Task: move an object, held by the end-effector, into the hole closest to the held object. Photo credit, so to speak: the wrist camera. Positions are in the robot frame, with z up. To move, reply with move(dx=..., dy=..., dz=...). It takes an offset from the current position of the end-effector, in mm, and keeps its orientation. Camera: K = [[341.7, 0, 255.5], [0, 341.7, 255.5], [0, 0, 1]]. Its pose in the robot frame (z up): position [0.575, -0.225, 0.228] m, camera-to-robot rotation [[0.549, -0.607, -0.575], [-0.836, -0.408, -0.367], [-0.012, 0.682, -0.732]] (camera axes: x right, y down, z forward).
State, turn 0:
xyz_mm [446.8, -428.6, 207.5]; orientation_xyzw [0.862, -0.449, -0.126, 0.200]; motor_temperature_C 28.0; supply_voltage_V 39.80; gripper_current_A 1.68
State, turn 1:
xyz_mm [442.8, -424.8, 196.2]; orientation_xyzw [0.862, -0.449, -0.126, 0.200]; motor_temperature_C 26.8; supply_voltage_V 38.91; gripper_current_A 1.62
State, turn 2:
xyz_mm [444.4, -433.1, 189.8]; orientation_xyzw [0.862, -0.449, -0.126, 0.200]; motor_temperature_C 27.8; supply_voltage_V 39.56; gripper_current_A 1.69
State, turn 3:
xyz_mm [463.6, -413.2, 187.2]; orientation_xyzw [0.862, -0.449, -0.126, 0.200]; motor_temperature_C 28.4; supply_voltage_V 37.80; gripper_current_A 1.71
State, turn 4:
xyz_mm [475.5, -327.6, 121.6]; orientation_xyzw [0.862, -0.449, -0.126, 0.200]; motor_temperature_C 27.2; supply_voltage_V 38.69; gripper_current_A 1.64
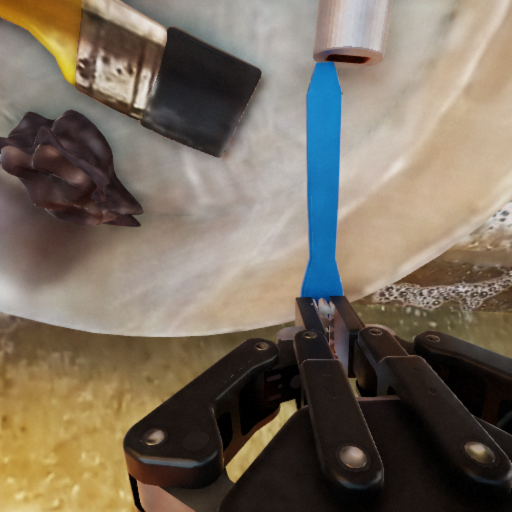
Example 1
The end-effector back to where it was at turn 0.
move(dx=-28.7, dy=-101.0, dz=85.9)

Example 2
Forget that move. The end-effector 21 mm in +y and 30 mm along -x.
move(dx=-30.0, dy=21.0, dz=0.0)
